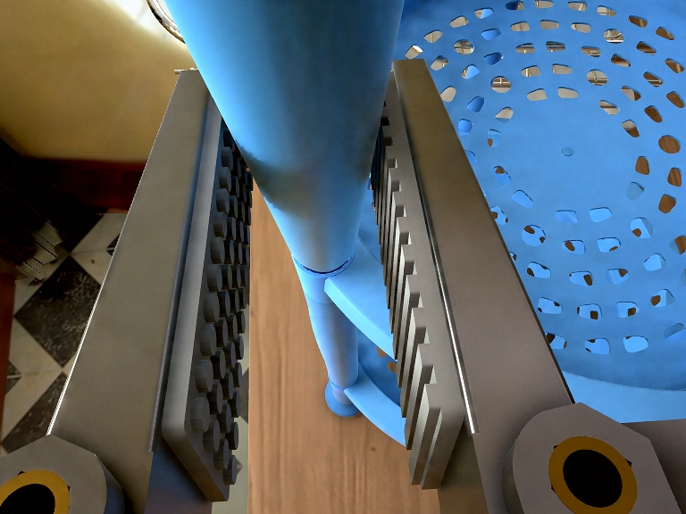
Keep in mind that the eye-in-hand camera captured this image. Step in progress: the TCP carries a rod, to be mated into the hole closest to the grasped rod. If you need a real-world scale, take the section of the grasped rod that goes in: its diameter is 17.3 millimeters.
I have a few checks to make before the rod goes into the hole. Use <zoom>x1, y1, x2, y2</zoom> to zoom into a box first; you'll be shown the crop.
<zoom>190, 130, 430, 370</zoom>
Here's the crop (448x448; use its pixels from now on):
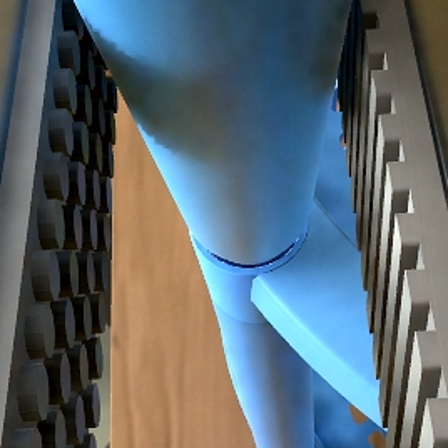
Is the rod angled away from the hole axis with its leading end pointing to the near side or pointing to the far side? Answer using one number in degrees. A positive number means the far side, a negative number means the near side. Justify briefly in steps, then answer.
If it were straight, the rod would be seen about 24° from end-on
It's seen about 10° from end-on
Its upper end leans 24 - 10 = 14° to the near side, so its leading end points to the far side
Answer: +14
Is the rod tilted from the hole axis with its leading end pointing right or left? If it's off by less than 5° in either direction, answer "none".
none
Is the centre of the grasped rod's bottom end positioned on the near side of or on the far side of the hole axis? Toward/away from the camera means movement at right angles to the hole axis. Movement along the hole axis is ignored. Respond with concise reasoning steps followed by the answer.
Leading end at (249, 218), hole at (249, 218)
Gap along the axis ≈ 5.4 mm
Pushed straight in, it lands at (251, 229)
Its miss has a component of 11.2 px to the near side
Scale that way ≈ 4.91 px/mm
Offset = 11.2 / 4.91 = 2.3 mm
Answer: Near side
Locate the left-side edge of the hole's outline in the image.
(197, 227)
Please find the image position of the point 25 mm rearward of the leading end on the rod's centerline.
(245, 190)
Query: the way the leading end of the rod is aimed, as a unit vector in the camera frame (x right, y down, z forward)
[-0.01, 0.16, 0.99]
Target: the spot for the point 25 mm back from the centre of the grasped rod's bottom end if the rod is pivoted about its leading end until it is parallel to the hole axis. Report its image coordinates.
(239, 155)
